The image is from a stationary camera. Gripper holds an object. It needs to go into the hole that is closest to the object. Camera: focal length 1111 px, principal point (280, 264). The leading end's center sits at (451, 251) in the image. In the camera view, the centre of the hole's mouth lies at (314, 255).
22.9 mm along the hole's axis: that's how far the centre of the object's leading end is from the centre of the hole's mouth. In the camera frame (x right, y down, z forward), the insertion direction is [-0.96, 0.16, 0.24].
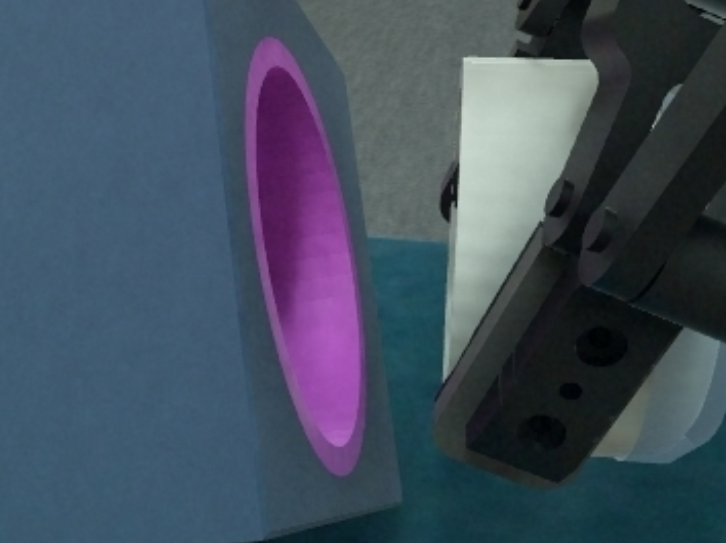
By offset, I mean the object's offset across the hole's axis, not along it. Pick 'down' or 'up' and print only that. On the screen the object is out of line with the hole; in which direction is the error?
down
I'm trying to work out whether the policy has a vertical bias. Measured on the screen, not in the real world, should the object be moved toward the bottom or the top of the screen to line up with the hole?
Top
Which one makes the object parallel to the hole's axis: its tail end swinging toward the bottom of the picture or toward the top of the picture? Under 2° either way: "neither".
Up
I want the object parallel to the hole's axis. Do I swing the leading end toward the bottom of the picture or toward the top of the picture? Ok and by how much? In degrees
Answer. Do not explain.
Down, 13°
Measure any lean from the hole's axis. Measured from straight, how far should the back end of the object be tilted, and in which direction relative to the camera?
6°, toward the camera
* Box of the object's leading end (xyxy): [441, 57, 463, 444]
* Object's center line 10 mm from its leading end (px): (511, 254)
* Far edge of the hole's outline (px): (348, 250)
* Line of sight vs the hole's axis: 78°
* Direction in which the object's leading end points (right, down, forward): [-0.99, -0.05, 0.13]
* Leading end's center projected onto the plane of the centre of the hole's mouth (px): (320, 273)
